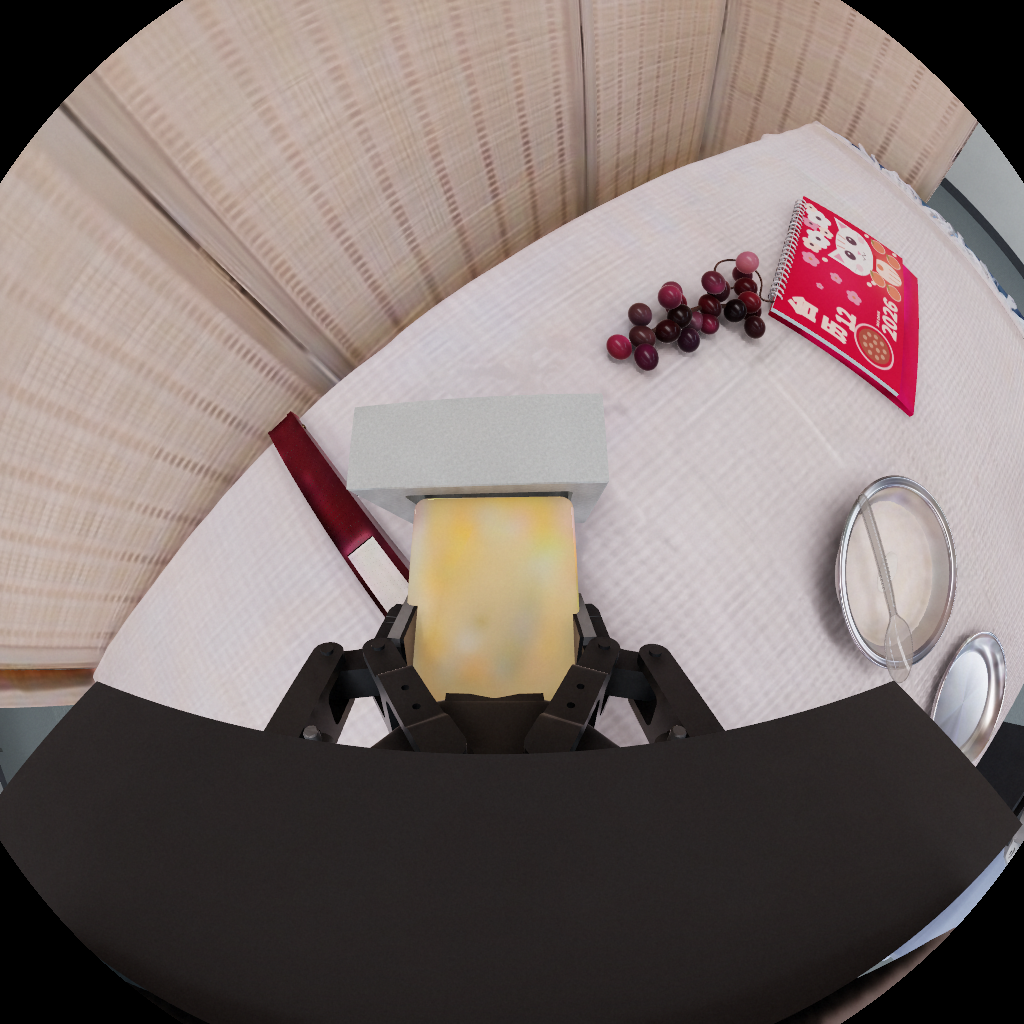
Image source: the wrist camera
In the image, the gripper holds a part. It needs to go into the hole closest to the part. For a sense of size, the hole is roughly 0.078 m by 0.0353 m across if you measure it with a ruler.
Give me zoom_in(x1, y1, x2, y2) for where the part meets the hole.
zoom_in(360, 450, 660, 750)
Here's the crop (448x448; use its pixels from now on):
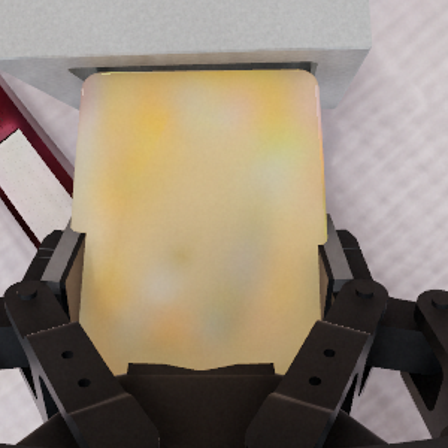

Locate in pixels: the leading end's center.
(201, 87)

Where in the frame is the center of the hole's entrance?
(195, 76)

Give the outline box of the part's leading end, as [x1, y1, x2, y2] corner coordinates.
[89, 66, 310, 106]

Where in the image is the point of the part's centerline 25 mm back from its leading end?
(200, 161)

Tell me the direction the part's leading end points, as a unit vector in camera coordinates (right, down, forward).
[0.00, -0.92, 0.39]

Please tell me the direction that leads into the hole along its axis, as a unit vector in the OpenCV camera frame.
[-0.01, -0.98, 0.18]

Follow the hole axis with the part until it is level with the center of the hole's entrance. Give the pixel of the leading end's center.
(201, 77)

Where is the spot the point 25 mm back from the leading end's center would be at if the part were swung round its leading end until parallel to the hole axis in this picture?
(201, 164)

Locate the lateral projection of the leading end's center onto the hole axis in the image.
(195, 87)

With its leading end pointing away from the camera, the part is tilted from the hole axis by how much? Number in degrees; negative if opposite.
+12

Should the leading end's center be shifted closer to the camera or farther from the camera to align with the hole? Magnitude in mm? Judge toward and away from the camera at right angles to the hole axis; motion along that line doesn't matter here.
Can't tell exactly from this view: probably between 7.0 mm closer and 4.0 mm farther. A closer look or another angle would help.

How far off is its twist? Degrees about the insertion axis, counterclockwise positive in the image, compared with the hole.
-3

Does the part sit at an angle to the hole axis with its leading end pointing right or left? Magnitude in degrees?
1° right

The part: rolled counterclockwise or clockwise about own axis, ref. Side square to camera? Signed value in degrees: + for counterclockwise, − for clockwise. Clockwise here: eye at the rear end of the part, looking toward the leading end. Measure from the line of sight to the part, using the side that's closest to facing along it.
+4
